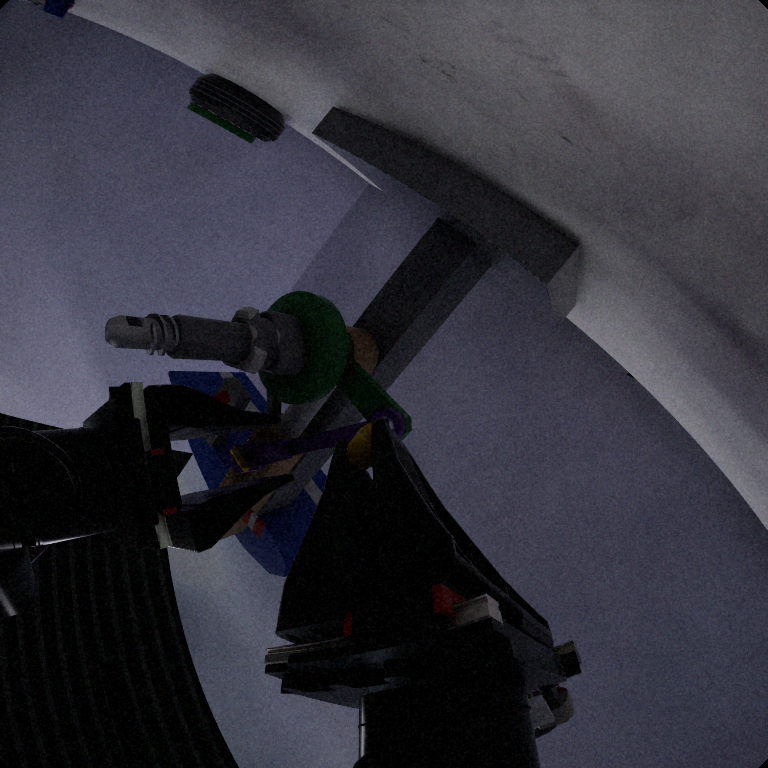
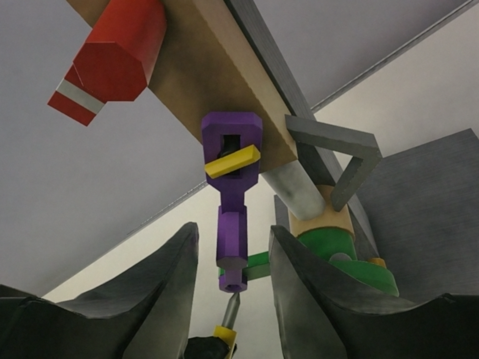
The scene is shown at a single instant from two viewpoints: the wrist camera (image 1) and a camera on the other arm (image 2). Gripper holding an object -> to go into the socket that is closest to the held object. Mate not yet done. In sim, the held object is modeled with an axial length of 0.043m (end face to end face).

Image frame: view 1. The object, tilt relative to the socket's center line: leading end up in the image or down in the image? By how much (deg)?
17 degrees up

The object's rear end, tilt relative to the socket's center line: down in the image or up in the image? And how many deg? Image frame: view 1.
17 degrees down

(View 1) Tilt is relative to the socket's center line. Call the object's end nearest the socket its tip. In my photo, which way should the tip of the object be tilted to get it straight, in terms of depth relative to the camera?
Toward the camera

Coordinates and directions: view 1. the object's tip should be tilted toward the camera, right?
yes
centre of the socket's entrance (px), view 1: (384, 426)
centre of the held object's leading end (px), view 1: (383, 421)
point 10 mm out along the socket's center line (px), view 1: (375, 428)
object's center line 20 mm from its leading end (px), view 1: (374, 434)
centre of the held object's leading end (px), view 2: (237, 291)
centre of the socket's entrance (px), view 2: (233, 287)
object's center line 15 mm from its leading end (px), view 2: (230, 316)
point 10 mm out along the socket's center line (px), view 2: (233, 303)
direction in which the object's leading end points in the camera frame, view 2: [0.29, -0.85, 0.45]
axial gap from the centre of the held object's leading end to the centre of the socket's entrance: 2.3 mm
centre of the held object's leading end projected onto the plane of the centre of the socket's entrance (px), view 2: (237, 288)
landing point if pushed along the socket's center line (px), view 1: (385, 420)

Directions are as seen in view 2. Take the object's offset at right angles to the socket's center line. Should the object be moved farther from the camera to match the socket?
No

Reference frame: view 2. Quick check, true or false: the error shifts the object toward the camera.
False
